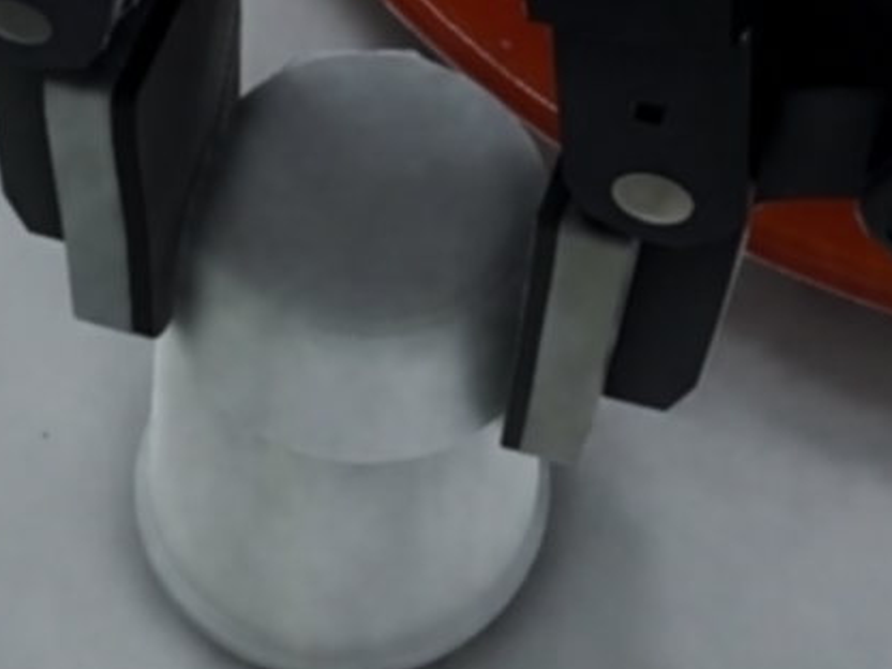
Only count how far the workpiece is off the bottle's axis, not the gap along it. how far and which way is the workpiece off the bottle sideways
1.0 mm right

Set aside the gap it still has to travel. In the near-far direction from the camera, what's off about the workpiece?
It's too near the camera.

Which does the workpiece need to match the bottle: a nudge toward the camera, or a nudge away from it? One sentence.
It needs a nudge away from the camera.

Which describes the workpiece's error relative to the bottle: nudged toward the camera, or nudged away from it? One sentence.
It's nudged toward the camera.
